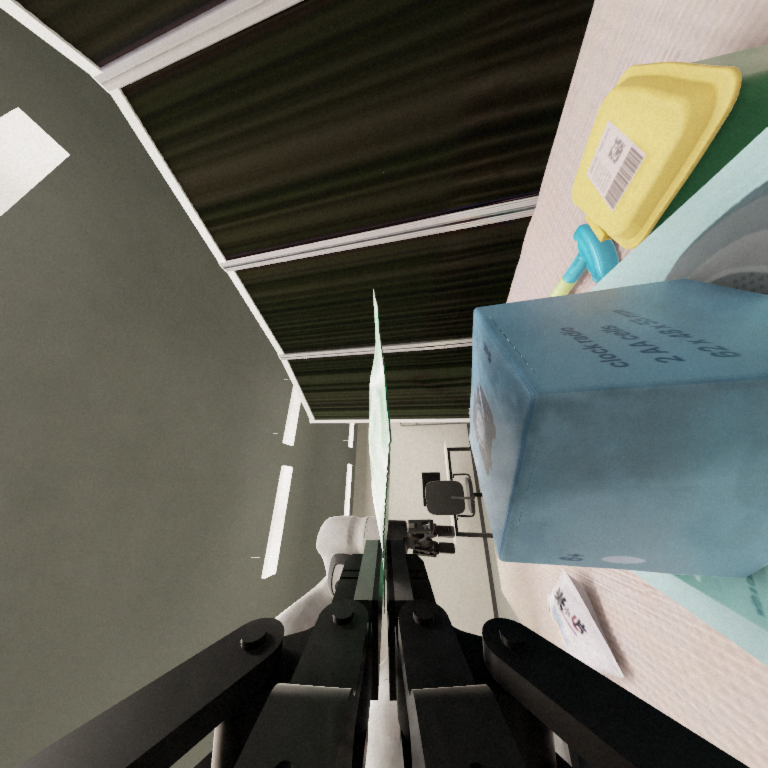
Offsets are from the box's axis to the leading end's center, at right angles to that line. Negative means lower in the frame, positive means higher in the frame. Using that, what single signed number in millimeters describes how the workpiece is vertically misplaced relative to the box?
-3.4 mm
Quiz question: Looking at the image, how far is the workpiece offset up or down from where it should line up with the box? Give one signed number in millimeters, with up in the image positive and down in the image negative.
-3.4 mm
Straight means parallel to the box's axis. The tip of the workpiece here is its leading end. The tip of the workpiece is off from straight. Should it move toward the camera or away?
toward
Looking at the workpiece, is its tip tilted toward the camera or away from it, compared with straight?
away
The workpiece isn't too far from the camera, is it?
No, it isn't.
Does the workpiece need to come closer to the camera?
No.
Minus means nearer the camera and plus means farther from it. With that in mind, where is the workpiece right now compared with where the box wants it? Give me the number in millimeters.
-7.7 mm
